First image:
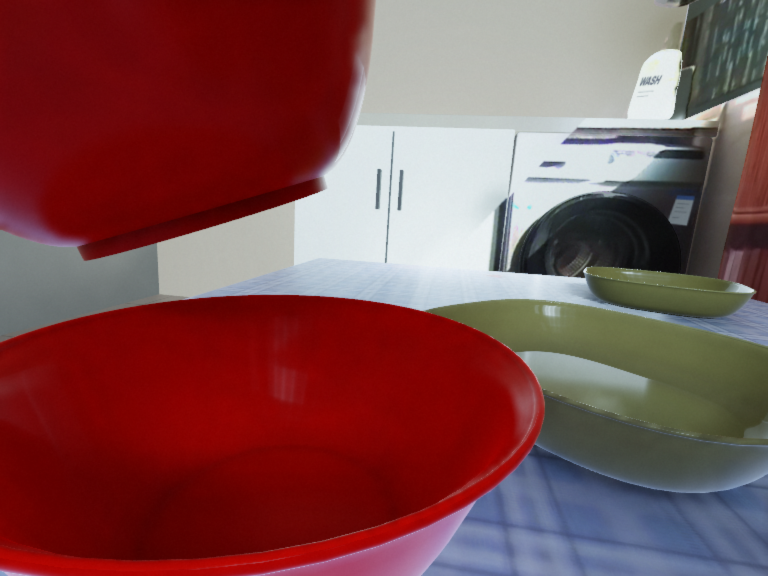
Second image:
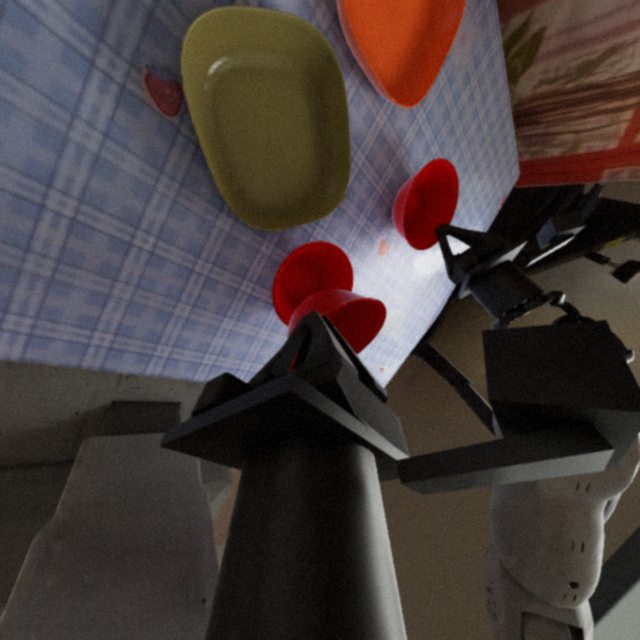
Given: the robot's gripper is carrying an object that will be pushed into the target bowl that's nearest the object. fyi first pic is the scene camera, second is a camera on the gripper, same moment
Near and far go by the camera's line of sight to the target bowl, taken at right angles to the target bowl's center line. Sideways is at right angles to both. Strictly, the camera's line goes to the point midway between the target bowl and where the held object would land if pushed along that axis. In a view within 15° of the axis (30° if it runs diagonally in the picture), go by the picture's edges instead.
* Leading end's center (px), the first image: [217, 219]
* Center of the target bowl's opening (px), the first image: [277, 347]
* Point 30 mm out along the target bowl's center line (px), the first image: [278, 211]
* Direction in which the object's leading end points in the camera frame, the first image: [0.26, 0.91, 0.31]
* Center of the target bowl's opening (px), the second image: [316, 290]
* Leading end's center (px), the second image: [316, 310]
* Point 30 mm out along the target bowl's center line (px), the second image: [330, 298]
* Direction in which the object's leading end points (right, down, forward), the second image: [-0.47, -0.69, 0.55]
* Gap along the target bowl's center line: 27 mm
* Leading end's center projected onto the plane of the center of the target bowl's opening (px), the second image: [305, 301]
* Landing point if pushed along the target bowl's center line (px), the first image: [219, 330]
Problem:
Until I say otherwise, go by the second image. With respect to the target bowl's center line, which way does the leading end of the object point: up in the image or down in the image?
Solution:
Up
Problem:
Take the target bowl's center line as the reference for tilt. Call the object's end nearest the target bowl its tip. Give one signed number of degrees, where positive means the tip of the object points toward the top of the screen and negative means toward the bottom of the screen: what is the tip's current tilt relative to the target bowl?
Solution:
15.9
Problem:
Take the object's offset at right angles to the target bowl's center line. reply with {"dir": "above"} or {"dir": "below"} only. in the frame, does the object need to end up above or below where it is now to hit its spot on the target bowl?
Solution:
{"dir": "above"}
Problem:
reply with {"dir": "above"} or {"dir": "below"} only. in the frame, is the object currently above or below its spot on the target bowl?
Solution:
{"dir": "below"}
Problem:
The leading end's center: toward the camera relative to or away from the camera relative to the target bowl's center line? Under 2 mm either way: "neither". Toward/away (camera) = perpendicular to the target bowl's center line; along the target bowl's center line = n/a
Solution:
Toward
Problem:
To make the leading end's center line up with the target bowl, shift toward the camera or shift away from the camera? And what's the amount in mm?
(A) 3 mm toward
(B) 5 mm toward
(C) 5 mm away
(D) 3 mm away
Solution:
C
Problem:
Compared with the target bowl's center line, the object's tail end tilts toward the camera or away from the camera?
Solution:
Away
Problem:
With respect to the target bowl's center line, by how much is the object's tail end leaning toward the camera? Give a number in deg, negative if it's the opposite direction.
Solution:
-12.6
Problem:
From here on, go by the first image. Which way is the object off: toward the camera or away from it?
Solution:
Away from the camera, 15 mm.
